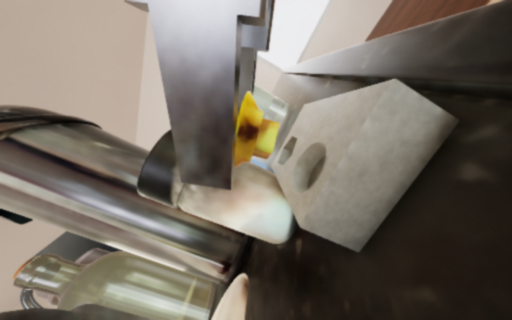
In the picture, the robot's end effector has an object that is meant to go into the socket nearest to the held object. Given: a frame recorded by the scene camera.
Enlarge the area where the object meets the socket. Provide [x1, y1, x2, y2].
[200, 90, 360, 250]
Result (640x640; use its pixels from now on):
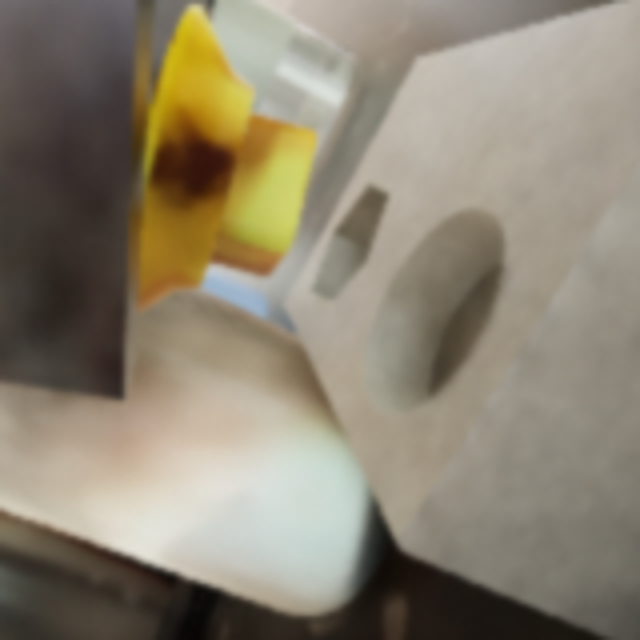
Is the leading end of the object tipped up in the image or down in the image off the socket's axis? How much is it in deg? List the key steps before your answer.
Leading end at x=292, y=208
10 mm back along its center line: x=211, y=186
If it were straight, that would be at x=217, y=171
The difference has a component of 16.1 px down in the image
At about 8.63 px/mm, that's 16.1 / 8.63 = 1.9 mm
Its back end leans asin(1.9 / 10) = 11° that way, so its leading end points up in the image
So: 11° up
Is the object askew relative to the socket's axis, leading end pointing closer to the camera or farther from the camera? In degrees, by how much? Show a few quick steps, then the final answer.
If it were straight, the object would be seen about 79° from end-on
It's seen about 83° from end-on
Its back end leans 83 - 79 = 4° farther from the camera, so its leading end points closer to the camera
So: 4° closer
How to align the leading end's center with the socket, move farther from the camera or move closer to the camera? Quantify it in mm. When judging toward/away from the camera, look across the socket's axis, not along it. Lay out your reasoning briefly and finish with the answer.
Leading end at x=292, y=208, socket at x=425, y=309
Gap along the axis ≈ 18.6 mm
Pushed straight in, it lands at x=426, y=275
Its miss has a component of 15.3 px farther from the camera
Scale that way ≈ 3.64 px/mm
Offset = 15.3 / 3.64 = 4.2 mm
So: 4.2 mm closer
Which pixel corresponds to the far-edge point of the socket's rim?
x=388, y=288
